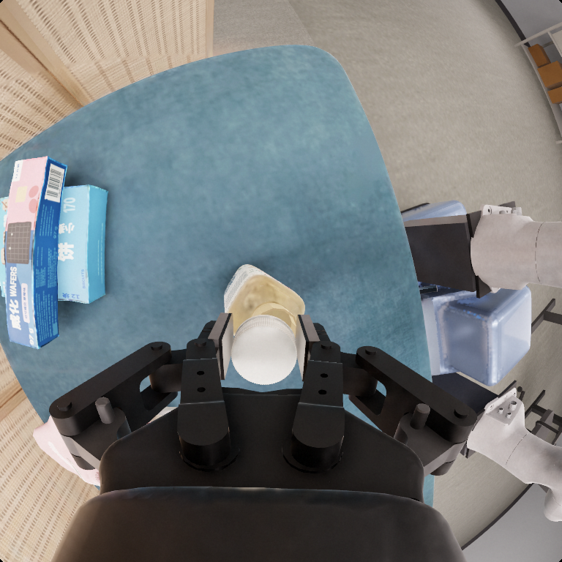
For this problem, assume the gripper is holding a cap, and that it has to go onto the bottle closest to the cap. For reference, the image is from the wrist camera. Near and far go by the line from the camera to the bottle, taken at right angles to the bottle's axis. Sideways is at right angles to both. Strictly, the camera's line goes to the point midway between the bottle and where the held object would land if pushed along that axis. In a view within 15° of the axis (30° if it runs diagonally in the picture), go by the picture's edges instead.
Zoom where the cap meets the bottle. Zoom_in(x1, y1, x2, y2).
zoom_in(190, 280, 310, 400)
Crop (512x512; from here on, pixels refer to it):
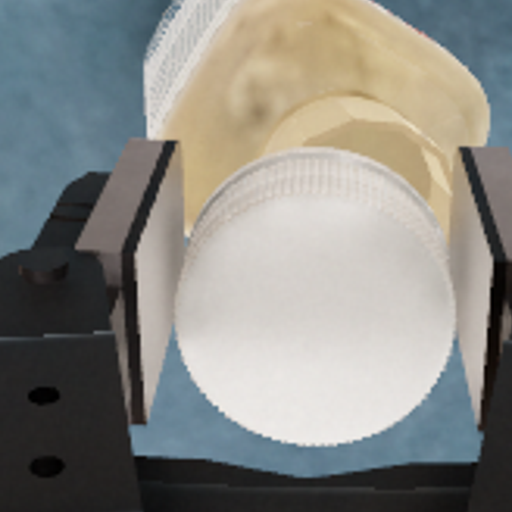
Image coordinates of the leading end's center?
[316, 274]
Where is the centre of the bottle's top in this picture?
[366, 214]
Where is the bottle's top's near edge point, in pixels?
[320, 130]
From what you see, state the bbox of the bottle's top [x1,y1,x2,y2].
[269, 119, 459, 305]
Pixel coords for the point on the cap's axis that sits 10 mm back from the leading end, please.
[315, 300]
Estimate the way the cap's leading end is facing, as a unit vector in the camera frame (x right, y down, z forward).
[-0.05, -0.12, 0.99]
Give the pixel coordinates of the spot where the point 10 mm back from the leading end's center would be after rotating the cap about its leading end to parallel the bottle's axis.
[327, 300]
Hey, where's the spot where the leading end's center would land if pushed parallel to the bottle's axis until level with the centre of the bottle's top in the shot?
[293, 224]
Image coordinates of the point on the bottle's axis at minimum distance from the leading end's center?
[398, 262]
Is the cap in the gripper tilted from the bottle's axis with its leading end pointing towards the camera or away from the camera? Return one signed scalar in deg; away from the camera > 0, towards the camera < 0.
4
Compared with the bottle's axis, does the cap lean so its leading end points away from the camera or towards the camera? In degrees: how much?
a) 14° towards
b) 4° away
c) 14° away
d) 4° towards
b
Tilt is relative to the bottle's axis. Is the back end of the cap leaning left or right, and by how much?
Left, 8°
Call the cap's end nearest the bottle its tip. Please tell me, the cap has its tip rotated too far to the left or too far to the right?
Too far to the right.
